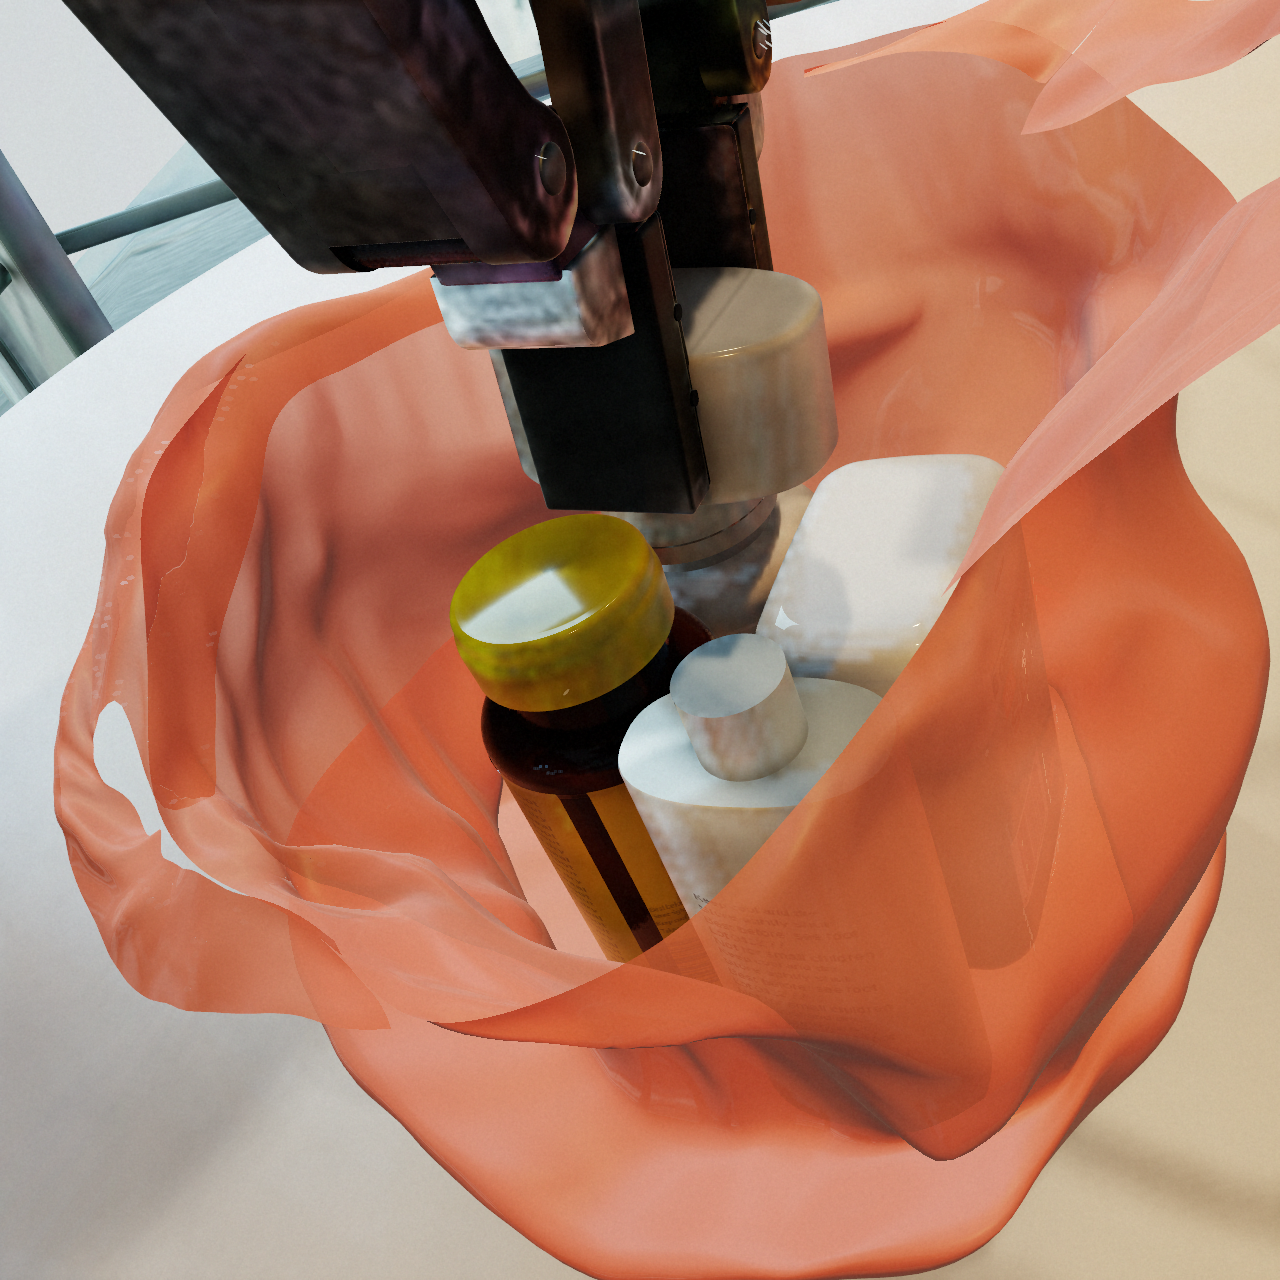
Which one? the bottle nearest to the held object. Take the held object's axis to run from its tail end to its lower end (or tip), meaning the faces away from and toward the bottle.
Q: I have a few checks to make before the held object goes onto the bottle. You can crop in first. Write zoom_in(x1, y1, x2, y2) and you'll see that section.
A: zoom_in(440, 250, 960, 770)
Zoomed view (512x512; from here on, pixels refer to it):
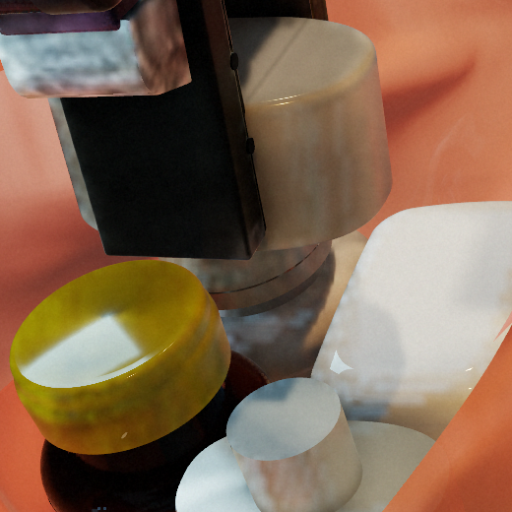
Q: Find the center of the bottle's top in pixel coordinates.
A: (282, 417)
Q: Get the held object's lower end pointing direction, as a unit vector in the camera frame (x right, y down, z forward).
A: [0.20, 0.76, 0.62]
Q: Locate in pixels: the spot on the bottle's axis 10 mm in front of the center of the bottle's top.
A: (263, 369)
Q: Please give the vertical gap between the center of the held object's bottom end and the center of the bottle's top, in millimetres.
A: 34 mm
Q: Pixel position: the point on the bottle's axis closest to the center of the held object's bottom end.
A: (212, 236)
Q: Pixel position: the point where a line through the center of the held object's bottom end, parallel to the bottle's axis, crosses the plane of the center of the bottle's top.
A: (297, 373)
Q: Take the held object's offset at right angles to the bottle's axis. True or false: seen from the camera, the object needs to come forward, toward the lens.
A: True
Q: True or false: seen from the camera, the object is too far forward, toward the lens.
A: False
